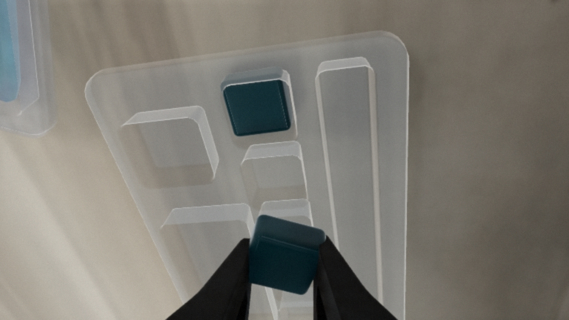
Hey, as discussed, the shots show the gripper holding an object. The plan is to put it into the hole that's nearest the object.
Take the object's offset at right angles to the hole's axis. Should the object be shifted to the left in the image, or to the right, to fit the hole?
It should be shifted to the left.
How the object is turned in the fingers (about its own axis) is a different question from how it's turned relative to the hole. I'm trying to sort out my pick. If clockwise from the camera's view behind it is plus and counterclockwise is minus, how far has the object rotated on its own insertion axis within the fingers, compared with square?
14°
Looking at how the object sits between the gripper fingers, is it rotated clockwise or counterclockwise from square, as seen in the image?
Clockwise
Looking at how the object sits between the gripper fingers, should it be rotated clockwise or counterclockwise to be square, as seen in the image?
Counterclockwise
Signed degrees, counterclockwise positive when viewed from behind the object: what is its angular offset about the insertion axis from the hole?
-25
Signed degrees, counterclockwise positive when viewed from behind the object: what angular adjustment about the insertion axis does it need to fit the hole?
+25
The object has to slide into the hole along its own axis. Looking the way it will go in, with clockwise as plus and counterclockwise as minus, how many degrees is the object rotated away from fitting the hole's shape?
+25°
